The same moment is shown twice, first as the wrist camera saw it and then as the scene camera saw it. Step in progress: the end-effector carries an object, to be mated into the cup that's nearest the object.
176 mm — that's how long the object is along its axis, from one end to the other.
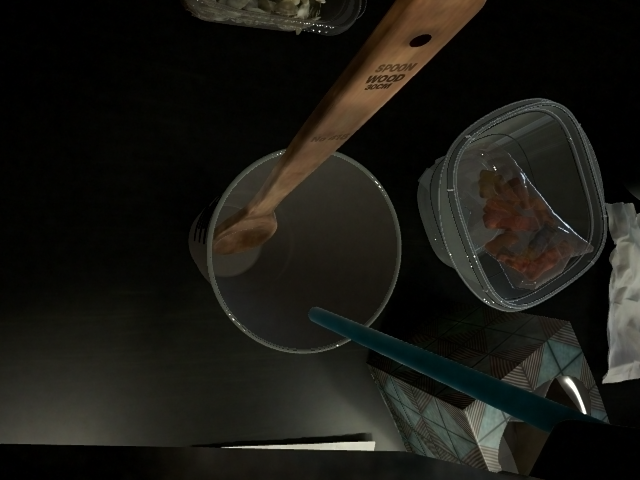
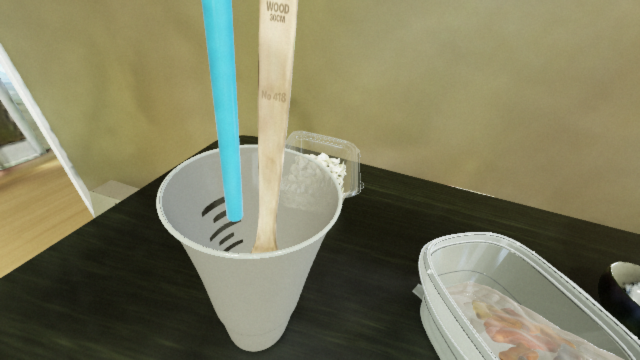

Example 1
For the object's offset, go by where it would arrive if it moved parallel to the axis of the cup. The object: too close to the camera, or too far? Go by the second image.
Too close

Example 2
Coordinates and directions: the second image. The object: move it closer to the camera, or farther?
Farther

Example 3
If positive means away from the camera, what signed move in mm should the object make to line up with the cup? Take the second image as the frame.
+27 mm

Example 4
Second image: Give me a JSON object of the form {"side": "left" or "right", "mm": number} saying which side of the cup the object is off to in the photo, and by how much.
{"side": "left", "mm": 12}

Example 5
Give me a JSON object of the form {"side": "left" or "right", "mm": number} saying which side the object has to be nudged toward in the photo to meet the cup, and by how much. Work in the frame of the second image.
{"side": "right", "mm": 12}
